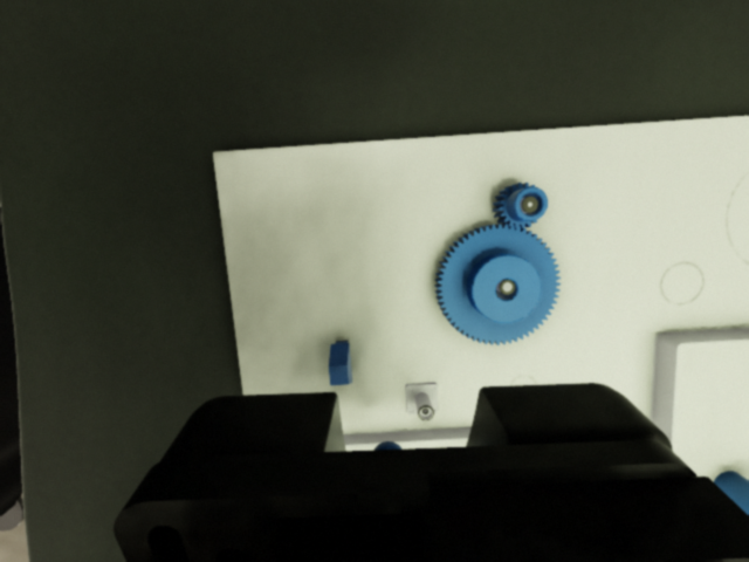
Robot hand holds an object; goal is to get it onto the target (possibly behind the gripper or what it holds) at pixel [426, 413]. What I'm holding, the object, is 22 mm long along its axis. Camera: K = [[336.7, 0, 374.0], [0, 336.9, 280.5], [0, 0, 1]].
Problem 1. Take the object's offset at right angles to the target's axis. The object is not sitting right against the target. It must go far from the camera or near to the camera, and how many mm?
Near to the camera, by 3.7 mm.
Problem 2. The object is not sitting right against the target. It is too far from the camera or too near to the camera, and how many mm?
Too far from the camera, by 3.7 mm.
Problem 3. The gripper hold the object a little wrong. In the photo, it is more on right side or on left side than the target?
Left side
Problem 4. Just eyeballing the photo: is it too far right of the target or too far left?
It's too far left.
